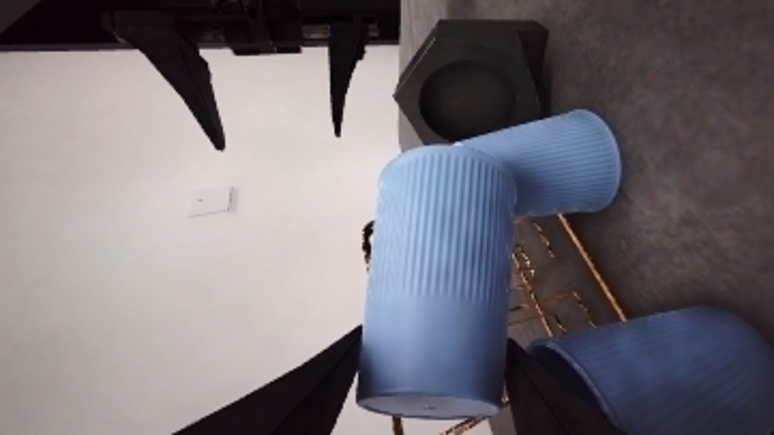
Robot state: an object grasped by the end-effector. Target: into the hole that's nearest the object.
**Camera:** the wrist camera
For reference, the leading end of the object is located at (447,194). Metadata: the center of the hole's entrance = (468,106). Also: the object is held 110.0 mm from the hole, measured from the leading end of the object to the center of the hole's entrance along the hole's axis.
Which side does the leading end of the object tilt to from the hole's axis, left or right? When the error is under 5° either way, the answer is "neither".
neither
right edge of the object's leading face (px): (516,199)
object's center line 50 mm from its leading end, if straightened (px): (439,268)
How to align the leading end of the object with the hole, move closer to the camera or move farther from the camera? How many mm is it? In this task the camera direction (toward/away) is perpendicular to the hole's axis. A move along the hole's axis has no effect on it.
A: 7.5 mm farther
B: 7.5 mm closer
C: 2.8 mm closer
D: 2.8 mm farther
A
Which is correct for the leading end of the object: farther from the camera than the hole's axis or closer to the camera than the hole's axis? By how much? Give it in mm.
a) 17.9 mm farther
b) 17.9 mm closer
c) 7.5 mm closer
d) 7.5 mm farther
c
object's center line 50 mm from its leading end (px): (441,270)
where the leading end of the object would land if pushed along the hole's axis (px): (457,98)
